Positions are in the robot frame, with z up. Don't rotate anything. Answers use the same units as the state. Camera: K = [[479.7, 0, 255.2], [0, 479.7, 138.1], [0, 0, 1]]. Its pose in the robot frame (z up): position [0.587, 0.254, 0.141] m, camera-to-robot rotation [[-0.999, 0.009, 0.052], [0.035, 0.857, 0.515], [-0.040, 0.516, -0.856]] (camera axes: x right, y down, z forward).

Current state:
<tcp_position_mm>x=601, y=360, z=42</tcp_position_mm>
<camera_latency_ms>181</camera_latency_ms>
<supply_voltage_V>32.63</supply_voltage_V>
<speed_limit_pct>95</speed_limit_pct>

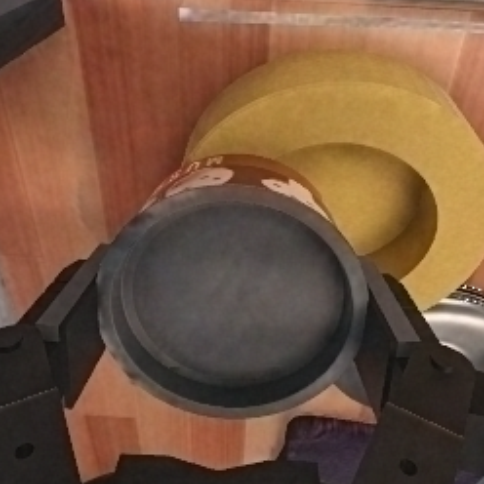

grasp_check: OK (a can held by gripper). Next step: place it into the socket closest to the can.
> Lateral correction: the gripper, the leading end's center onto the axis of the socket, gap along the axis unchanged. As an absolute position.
x=571, y=361, z=42
